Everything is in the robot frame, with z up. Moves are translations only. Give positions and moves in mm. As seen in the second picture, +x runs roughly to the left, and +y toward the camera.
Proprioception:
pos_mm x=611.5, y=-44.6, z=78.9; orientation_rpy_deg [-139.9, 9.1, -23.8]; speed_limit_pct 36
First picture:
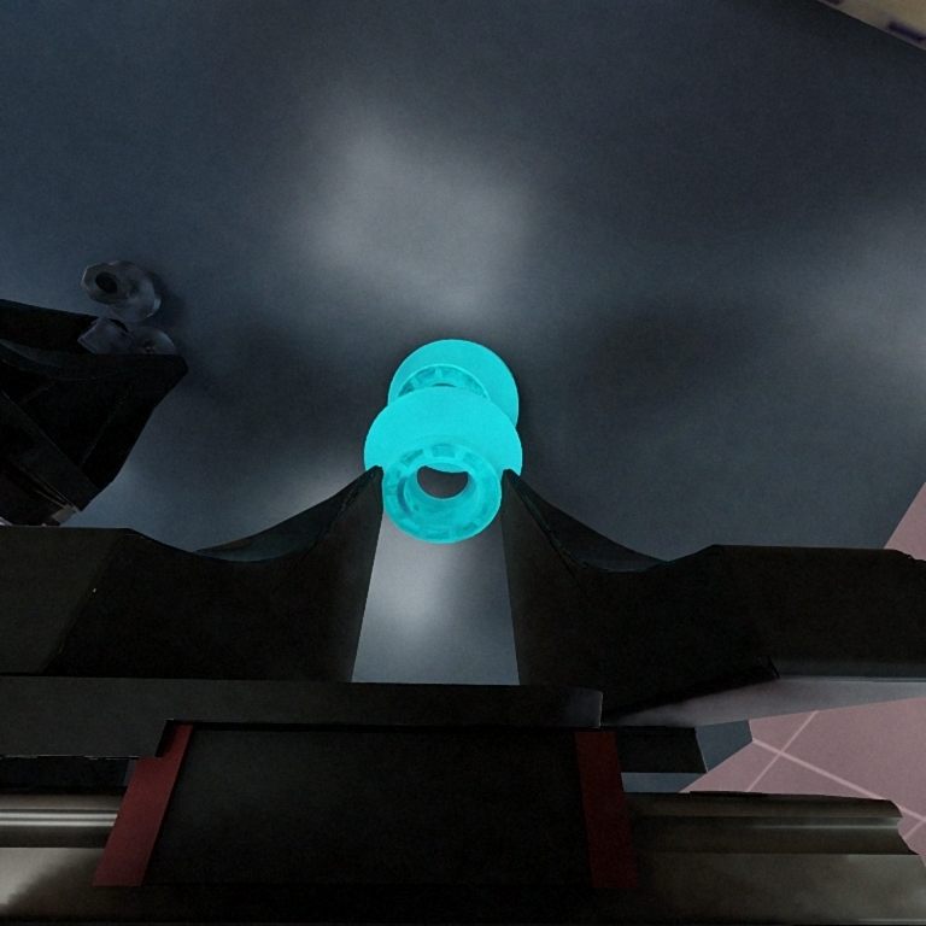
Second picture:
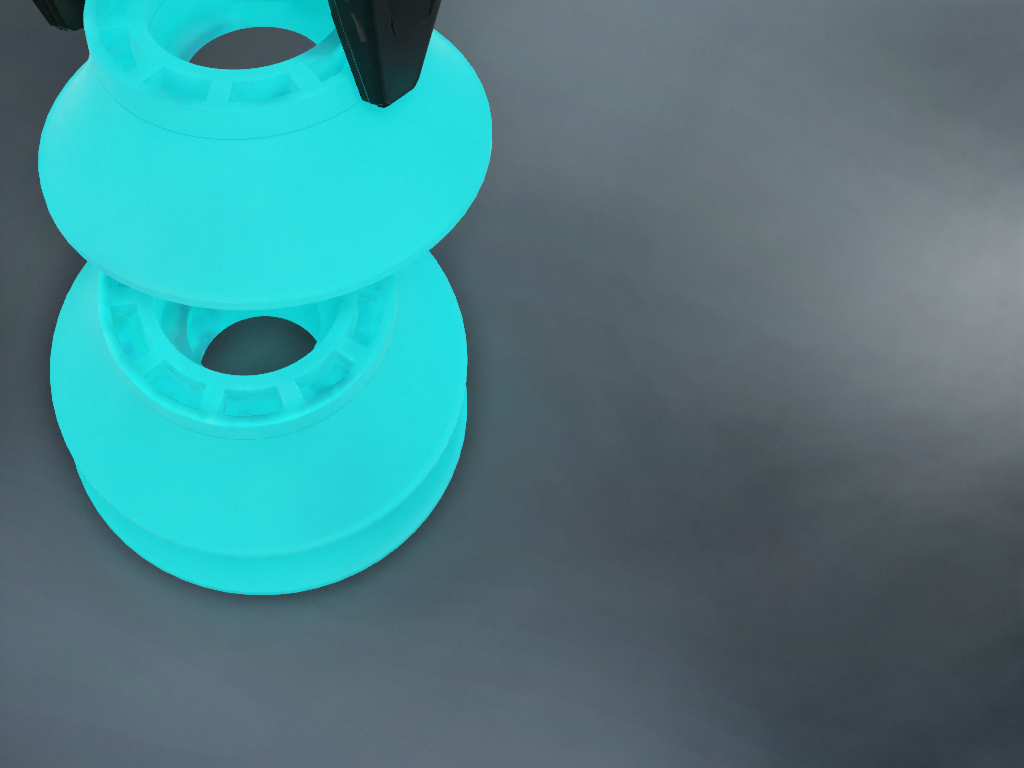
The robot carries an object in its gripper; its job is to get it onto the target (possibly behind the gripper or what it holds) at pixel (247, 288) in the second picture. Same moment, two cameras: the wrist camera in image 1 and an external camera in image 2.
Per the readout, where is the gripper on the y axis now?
-44.6

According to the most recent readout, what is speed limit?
36%
